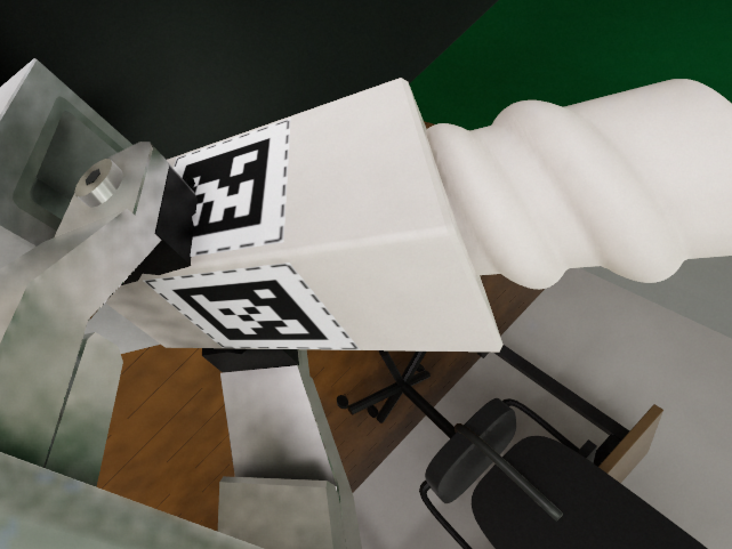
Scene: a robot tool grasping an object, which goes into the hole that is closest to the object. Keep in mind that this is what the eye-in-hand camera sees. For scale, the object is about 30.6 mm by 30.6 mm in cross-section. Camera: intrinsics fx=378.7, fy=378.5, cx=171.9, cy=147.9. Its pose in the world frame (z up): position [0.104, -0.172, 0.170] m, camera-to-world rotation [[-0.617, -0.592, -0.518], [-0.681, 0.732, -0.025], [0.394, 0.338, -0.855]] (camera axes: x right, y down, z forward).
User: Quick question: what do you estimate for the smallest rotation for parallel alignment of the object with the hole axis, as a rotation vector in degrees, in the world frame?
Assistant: [10, 1, 1]
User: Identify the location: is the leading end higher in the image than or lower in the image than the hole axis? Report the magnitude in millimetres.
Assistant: Lower, 23 mm
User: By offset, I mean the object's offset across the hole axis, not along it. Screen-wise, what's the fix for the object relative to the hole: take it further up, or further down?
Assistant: Take it further up on the screen.
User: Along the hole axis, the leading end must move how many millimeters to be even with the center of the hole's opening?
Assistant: 11 mm
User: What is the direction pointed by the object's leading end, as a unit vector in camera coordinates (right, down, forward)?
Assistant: [-0.78, 0.29, 0.56]
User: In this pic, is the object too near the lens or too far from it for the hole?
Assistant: Too near
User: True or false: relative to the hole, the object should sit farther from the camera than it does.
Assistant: True
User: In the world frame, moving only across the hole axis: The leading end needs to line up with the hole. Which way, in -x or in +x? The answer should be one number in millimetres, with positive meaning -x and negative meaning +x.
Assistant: -12
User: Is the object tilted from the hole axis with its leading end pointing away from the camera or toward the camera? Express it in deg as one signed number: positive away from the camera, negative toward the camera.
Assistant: 7
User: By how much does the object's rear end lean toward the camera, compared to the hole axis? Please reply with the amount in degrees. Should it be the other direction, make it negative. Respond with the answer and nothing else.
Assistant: 7
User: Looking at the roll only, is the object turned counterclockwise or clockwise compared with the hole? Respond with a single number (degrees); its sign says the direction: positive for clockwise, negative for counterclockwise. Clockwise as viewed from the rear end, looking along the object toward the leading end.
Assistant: 6
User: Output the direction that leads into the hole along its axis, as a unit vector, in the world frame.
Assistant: [0.00, 0.83, -0.55]
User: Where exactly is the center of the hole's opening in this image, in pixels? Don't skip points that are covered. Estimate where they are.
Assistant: (95, 182)
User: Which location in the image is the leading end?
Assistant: (144, 257)
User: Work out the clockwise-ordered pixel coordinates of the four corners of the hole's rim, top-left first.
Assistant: (64, 108), (140, 172), (127, 261), (27, 197)
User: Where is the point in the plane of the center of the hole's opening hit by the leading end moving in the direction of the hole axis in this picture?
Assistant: (113, 269)
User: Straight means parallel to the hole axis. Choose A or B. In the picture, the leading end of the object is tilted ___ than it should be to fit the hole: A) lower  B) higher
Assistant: B
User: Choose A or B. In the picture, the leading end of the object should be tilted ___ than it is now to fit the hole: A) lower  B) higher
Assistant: A
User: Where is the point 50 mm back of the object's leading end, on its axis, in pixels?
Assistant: (363, 220)
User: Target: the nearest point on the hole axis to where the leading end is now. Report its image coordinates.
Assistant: (122, 167)
